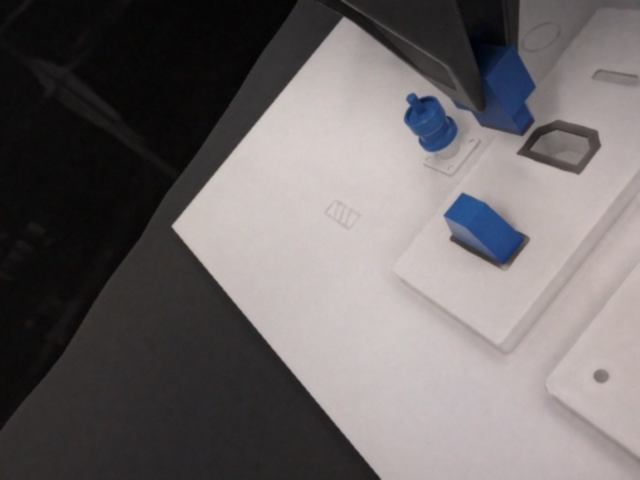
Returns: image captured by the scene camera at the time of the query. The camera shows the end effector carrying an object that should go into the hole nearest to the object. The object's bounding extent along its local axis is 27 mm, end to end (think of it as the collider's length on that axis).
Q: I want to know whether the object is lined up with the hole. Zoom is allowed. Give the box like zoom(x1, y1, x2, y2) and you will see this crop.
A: zoom(460, 60, 640, 240)
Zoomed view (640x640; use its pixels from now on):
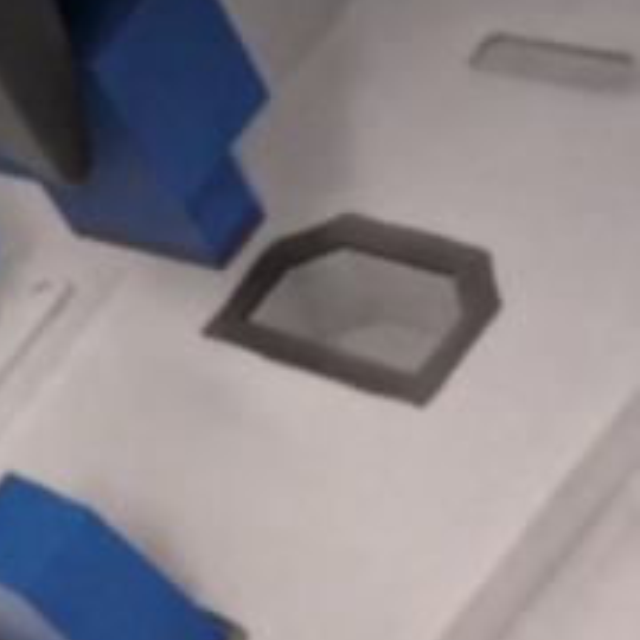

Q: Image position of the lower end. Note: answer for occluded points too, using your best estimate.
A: x=174, y=218

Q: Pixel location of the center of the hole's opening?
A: x=359, y=300

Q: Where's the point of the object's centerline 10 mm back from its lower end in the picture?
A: x=124, y=138

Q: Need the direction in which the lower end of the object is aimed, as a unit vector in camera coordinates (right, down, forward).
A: [0.60, 0.52, 0.60]

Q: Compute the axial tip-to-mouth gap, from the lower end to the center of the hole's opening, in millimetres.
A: 16.5 mm

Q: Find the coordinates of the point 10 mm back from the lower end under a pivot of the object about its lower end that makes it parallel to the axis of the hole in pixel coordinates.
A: x=127, y=140

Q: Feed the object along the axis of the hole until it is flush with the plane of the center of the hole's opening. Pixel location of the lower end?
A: x=244, y=334

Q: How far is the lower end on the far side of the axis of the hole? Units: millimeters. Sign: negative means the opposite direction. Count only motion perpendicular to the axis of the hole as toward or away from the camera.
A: 3.1

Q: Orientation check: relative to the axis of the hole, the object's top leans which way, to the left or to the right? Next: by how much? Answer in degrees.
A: left, 0.6°

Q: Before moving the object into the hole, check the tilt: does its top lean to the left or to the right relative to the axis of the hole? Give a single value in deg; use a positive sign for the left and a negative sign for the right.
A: 0.6

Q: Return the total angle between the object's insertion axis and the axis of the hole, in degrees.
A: 2.0°
